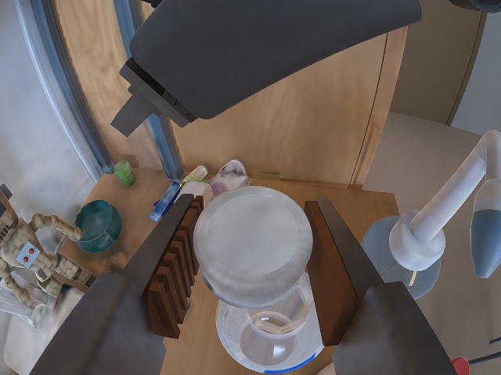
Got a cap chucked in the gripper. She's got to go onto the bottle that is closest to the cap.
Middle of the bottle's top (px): (280, 298)
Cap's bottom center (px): (252, 257)
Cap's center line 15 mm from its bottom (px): (253, 235)
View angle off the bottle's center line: 16°
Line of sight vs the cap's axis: 21°
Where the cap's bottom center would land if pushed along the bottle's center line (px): (254, 282)
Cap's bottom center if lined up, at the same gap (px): (286, 277)
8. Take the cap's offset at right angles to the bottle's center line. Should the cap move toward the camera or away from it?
toward
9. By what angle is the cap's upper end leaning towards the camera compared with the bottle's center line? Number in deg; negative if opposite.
4
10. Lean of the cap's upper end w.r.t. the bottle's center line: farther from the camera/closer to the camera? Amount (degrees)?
Closer, 4°
